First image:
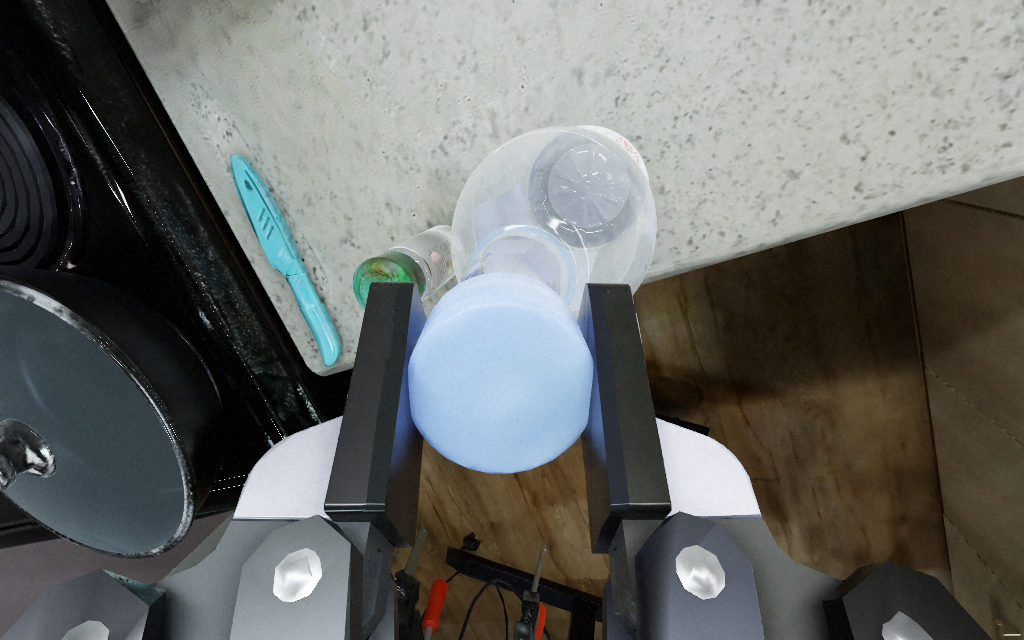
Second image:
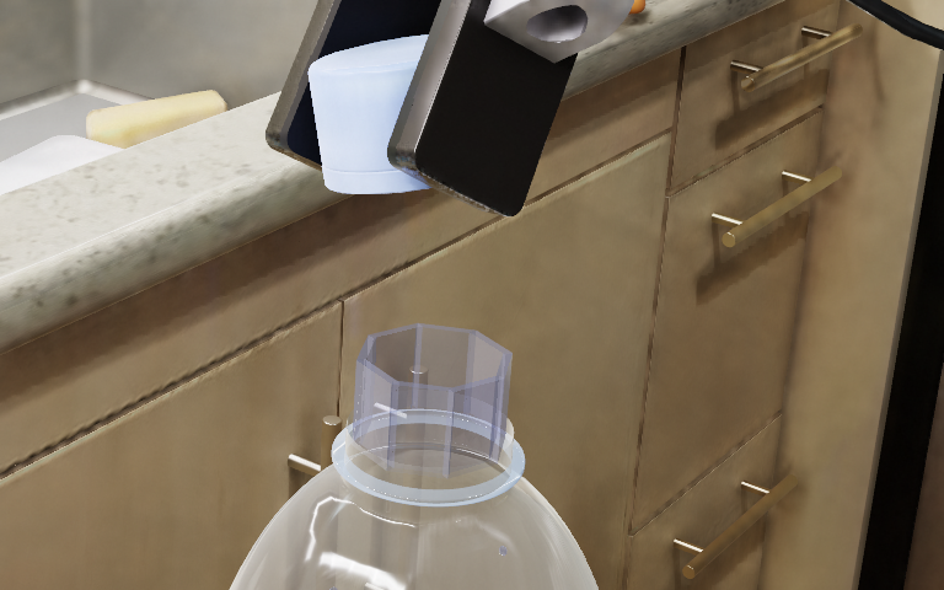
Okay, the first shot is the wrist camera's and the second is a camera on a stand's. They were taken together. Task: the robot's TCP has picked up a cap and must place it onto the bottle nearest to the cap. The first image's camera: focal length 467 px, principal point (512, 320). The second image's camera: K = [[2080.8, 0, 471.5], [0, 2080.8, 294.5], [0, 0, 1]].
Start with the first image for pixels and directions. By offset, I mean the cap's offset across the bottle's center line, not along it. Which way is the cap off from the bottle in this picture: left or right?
right
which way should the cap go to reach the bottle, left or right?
left
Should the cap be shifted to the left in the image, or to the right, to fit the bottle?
It should be shifted to the left.
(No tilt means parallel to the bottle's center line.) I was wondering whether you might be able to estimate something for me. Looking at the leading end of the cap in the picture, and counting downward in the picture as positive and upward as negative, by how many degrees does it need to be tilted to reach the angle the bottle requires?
-5°
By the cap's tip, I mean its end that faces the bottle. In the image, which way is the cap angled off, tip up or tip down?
Tip down
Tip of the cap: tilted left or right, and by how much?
Left by 14°
